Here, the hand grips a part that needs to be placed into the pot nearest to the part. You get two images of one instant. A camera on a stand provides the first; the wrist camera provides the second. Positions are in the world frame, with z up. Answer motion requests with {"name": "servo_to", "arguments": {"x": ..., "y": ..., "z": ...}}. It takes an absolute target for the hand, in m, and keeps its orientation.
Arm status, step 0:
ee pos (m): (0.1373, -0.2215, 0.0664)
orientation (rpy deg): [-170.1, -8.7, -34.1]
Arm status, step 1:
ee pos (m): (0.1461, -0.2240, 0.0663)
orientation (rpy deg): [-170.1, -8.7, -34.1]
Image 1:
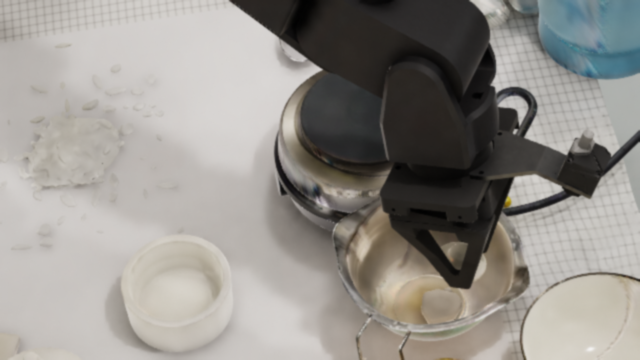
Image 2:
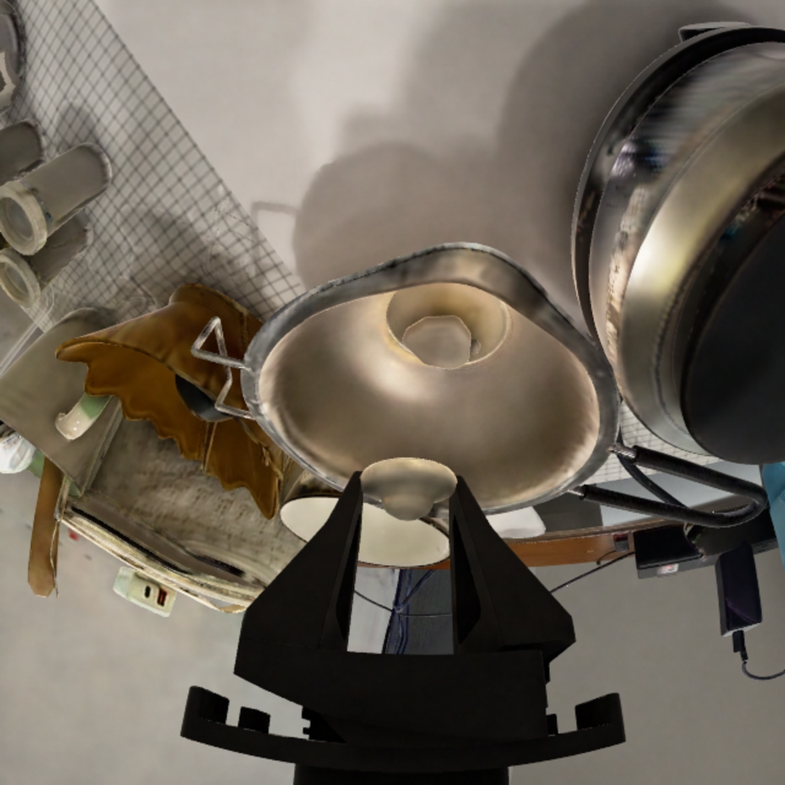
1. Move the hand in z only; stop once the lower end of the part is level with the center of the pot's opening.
{"name": "servo_to", "arguments": {"x": 0.1461, "y": -0.2240, "z": 0.0624}}
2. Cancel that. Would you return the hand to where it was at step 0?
{"name": "servo_to", "arguments": {"x": 0.1373, "y": -0.2215, "z": 0.0664}}
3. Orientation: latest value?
[-170.1, -8.7, -34.1]
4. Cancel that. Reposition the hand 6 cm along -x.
{"name": "servo_to", "arguments": {"x": 0.0861, "y": -0.2240, "z": 0.0663}}
